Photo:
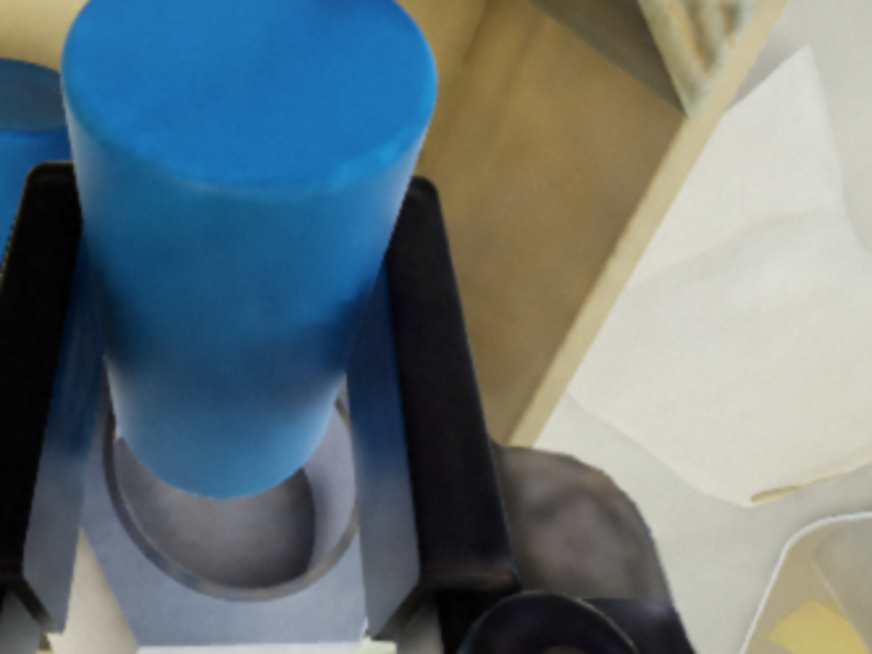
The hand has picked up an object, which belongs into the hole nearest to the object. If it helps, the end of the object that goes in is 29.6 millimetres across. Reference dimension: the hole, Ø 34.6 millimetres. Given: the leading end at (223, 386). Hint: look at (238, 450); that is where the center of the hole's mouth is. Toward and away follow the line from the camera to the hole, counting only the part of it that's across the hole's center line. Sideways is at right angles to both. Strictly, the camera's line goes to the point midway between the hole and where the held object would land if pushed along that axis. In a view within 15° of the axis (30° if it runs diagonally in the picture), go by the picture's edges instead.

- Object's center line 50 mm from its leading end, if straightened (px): (351, 113)
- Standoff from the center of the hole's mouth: 8 mm

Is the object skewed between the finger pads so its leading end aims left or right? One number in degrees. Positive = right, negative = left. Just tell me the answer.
0
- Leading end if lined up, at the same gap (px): (253, 423)
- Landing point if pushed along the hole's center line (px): (210, 414)

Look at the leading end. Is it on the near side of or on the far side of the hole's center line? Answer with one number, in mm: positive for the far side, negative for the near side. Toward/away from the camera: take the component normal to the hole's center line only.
3

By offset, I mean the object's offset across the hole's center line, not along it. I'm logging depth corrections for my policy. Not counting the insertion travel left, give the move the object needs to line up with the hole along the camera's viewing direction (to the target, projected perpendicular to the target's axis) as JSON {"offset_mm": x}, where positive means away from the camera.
{"offset_mm": -3}

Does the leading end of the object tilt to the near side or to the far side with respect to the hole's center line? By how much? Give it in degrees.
Far side, 9 degrees

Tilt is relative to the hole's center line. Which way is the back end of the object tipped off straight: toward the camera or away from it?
The back end is tipped toward the camera.
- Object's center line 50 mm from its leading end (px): (243, 132)

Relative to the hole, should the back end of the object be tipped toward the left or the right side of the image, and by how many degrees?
Toward the right side, 9 degrees
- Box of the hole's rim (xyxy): [114, 341, 355, 589]
